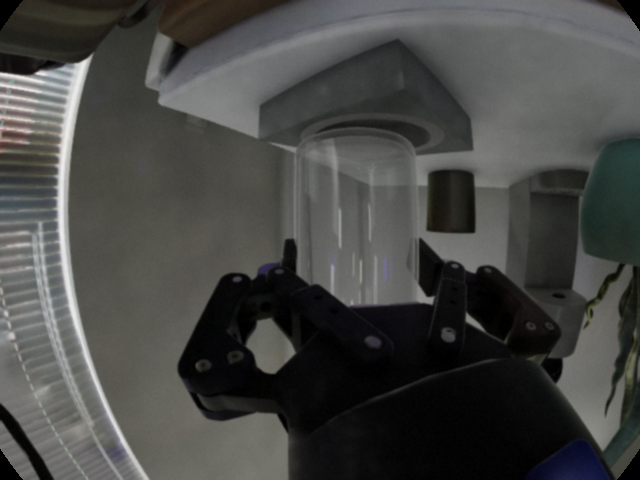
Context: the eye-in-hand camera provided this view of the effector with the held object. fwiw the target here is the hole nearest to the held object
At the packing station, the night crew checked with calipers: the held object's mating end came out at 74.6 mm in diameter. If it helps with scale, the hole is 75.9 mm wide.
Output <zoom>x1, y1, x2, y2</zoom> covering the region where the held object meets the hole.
<zoom>160, 50, 490, 380</zoom>
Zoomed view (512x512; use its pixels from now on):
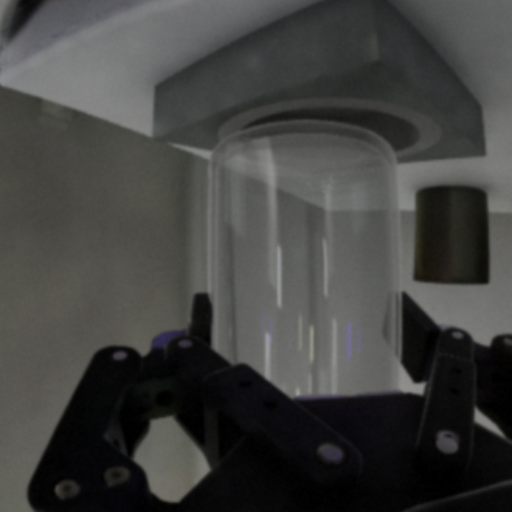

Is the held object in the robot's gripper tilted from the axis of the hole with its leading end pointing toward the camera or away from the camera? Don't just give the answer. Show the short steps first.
If it were straight, the held object would be seen about 75° from end-on
It's seen about 71° from end-on
Its tail end leans 75 - 71 = 4° toward the camera, so its leading end points away from the camera
Answer: Away
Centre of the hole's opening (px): (329,138)
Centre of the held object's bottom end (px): (302,149)
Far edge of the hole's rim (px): (327,158)
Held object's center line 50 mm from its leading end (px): (305,273)
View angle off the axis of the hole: 74°
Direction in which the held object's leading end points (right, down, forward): [-0.01, -1.00, -0.03]
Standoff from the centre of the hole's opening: 6.6 mm
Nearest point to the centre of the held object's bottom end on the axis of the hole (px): (330,153)
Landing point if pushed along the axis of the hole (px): (301,134)
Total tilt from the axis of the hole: 4°
